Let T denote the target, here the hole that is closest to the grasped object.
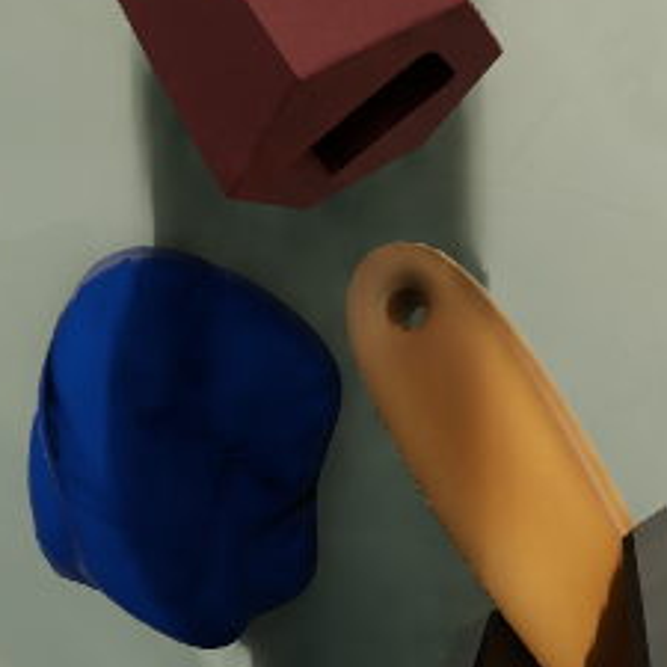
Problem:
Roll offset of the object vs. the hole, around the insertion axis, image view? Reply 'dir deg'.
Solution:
cw 7

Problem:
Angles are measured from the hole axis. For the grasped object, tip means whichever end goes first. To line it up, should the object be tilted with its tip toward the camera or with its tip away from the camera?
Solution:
Tilt it 18° with its tip toward the camera.

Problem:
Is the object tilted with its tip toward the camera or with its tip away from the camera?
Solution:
It's tilted 18° with its tip away from the camera.

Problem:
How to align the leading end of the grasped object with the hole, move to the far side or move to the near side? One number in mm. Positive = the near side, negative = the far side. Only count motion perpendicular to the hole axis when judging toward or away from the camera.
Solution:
+1

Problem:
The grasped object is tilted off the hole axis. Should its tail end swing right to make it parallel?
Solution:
yes
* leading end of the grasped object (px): [381, 257]
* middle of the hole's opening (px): [375, 118]
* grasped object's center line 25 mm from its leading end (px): [463, 396]
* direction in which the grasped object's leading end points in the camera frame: [-0.50, -0.74, 0.44]
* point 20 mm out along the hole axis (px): [448, 221]
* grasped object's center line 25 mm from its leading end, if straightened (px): [477, 394]
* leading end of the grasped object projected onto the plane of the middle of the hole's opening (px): [317, 162]
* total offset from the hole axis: 11 mm
